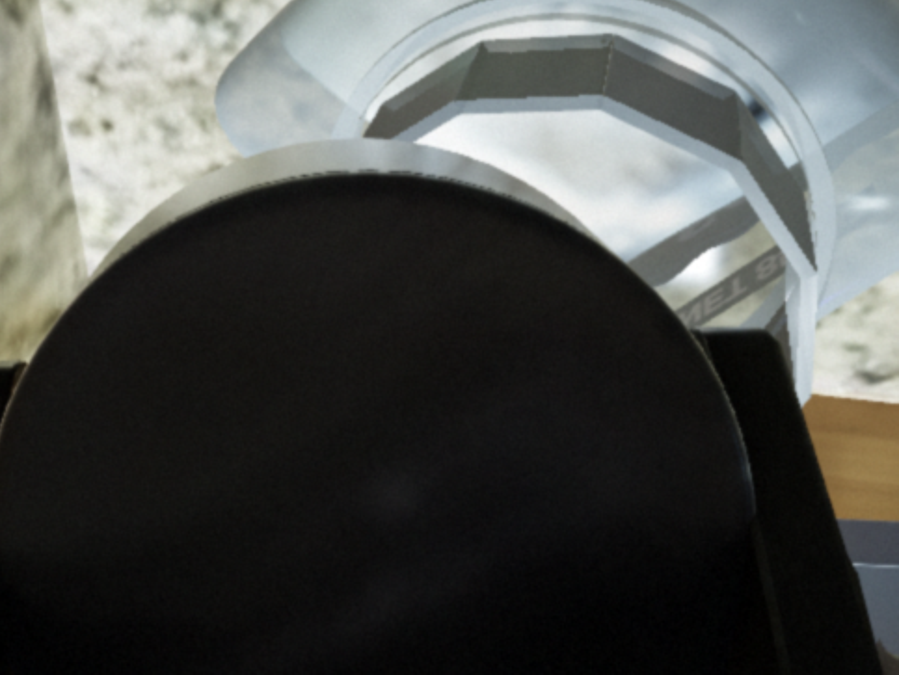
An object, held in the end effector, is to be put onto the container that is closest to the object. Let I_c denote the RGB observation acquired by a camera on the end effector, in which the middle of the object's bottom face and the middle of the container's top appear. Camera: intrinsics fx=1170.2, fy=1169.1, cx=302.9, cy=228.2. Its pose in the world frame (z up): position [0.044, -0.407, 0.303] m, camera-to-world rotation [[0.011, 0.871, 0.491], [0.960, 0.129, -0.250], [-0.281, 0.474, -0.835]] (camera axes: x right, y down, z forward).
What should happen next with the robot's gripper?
Swing the object's rear end 11° left and 22° farther from the camera, pivoting on its leading end. Move the object 12.7 mm right and 5.1 mm closer to the camera. Then push it straight on.

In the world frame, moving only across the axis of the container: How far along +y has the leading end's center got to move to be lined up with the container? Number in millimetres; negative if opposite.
13.4

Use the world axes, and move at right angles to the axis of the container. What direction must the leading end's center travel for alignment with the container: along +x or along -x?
-x

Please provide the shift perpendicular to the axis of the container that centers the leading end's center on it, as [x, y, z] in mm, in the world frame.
[-2.8, 13.4, 0.0]

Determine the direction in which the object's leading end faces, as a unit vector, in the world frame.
[0.32, -0.26, -0.91]

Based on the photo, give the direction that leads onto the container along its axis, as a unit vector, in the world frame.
[0.00, 0.00, -1.00]
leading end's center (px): [358, 457]
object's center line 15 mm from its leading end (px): [364, 534]
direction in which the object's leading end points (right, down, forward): [0.01, -0.19, 0.98]
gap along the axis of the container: 19.9 mm
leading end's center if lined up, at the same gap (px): [516, 459]
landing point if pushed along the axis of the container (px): [405, 331]
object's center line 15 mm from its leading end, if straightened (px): [310, 583]
